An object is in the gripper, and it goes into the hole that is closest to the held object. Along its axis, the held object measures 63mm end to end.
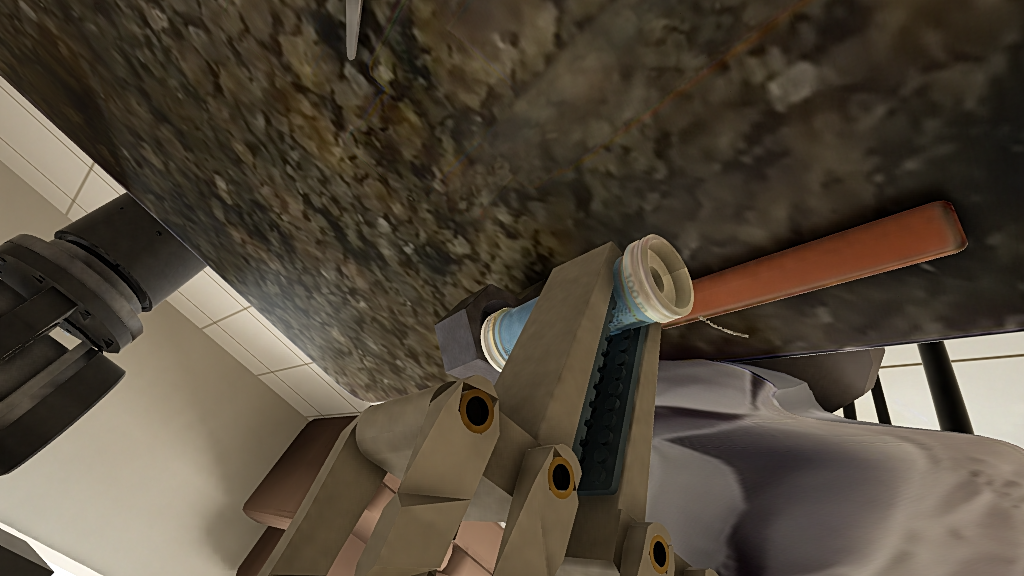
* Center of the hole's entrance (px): (504, 328)
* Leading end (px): (504, 343)
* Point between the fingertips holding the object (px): (604, 293)
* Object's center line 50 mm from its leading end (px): (632, 290)
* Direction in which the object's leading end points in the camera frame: [-0.64, 0.34, 0.68]
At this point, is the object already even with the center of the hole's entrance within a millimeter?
No
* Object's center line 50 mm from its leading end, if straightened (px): (631, 289)
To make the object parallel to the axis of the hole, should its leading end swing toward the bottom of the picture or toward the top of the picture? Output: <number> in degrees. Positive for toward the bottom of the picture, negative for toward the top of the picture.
0
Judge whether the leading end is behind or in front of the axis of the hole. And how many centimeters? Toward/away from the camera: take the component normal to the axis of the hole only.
In front, 1.37 cm
